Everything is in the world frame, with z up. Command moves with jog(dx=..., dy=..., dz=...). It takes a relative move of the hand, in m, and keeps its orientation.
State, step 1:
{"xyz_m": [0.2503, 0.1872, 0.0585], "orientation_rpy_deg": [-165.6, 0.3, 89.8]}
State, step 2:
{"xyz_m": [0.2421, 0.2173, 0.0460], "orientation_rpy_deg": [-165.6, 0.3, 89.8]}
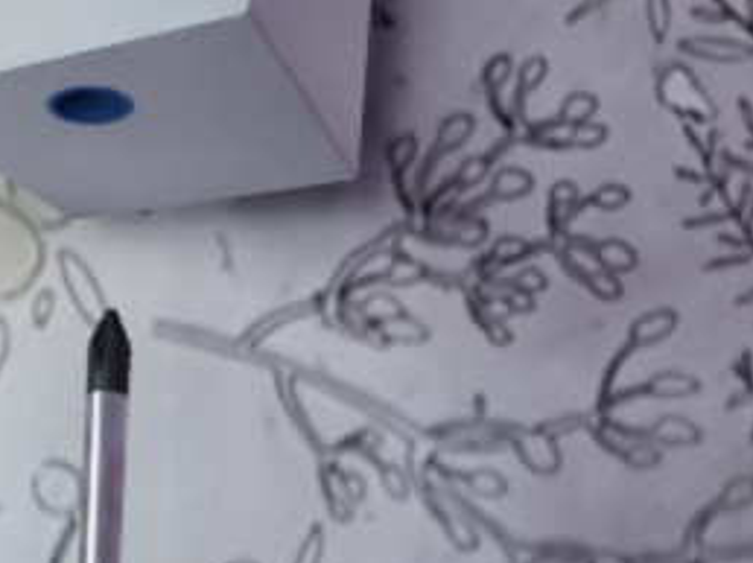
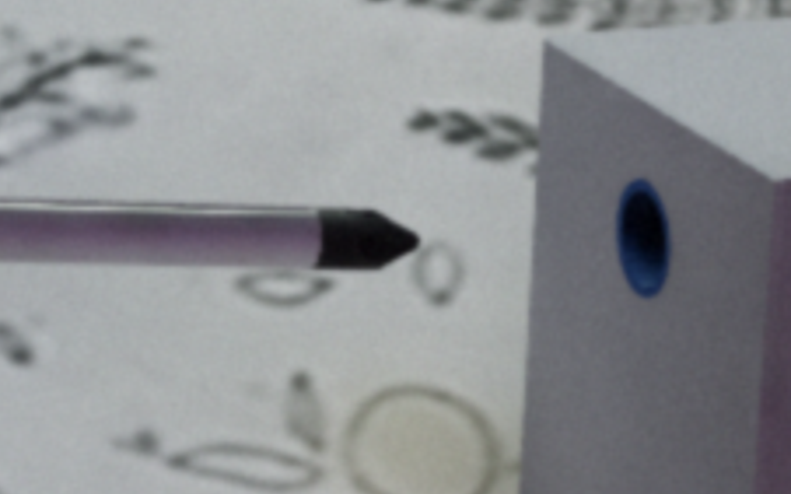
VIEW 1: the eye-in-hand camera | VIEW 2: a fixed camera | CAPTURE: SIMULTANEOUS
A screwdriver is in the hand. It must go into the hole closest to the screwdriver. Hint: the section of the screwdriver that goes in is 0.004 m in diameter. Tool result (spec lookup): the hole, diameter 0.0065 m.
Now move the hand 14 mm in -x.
jog(dx=-0.0140, dy=0.0000, dz=0.0000)
